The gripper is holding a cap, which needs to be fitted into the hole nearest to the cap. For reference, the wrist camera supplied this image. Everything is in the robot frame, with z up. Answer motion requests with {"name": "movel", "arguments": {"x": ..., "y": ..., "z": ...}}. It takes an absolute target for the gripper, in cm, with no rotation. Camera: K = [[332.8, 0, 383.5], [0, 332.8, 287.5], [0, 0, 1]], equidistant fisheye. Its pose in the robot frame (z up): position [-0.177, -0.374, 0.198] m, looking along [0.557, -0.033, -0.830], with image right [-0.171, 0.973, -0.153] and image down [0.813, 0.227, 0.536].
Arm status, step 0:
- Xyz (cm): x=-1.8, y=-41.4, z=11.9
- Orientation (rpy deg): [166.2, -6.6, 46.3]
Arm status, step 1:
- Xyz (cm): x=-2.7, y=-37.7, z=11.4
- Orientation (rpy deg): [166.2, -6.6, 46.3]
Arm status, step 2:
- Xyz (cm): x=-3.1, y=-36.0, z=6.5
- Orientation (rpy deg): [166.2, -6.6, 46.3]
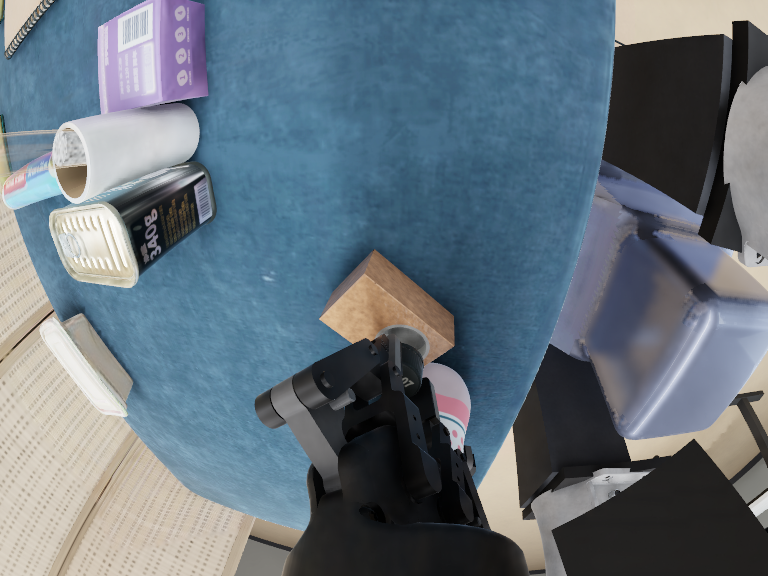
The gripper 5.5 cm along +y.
{"name": "movel", "arguments": {"x": -3.1, "y": -30.5, "z": 6.5}}
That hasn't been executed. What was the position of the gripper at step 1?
x=-2.7, y=-37.7, z=11.4
